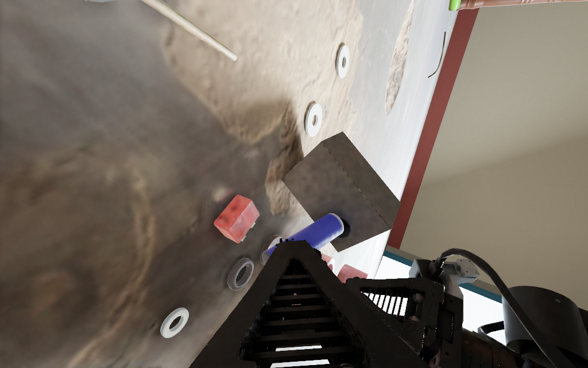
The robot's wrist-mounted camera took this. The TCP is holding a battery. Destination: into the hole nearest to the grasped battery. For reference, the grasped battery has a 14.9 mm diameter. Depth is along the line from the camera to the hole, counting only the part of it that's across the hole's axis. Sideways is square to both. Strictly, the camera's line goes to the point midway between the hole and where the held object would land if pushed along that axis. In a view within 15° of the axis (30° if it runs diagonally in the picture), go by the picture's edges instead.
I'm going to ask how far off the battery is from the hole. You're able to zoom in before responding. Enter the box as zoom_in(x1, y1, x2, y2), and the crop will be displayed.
zoom_in(280, 170, 380, 270)
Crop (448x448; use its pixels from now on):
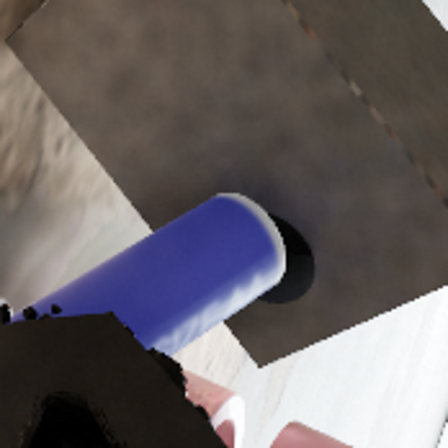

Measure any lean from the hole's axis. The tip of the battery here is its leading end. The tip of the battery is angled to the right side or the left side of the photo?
It is angled to the right side.

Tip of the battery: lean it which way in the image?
Left

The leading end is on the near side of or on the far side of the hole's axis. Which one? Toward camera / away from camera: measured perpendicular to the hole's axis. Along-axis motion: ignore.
Near side

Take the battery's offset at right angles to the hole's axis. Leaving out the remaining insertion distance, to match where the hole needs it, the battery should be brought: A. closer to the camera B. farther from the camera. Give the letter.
B

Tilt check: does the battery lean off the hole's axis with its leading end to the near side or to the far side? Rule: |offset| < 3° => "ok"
Near side

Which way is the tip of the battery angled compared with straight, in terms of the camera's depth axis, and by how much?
Toward the camera, 12°
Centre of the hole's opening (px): [263, 257]
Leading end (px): [253, 234]
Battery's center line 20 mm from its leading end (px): [154, 297]
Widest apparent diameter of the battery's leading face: 97 px
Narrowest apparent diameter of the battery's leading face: 58 px
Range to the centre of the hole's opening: 15.3 cm
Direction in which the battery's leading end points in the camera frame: [0.77, -0.33, 0.55]
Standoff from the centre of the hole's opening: 2.4 mm
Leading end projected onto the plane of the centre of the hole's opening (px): [259, 226]
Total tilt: 19°
